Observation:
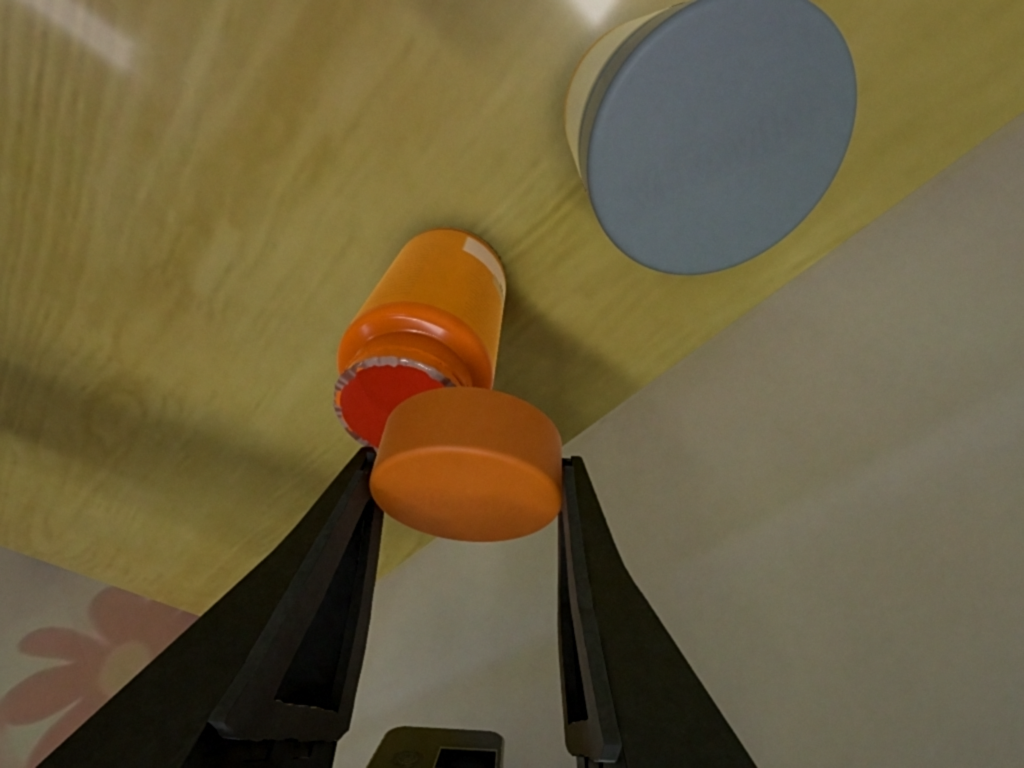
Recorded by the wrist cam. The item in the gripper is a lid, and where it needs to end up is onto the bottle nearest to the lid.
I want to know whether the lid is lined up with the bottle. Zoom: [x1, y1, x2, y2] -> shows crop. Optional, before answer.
[300, 230, 740, 670]
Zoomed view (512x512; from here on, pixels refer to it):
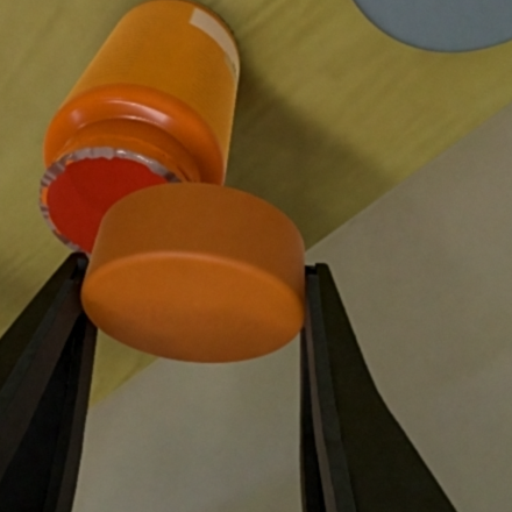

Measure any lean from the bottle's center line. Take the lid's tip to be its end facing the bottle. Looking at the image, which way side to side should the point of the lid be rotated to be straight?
Right

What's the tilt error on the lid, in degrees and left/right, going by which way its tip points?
2° left

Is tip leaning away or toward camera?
toward

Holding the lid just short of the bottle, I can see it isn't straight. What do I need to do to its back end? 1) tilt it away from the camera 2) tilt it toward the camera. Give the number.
2
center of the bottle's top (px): (117, 214)
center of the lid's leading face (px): (202, 249)
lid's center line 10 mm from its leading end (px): (197, 285)
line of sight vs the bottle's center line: 44°
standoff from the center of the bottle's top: 7.6 mm
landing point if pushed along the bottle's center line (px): (205, 229)
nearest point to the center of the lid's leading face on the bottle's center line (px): (109, 234)
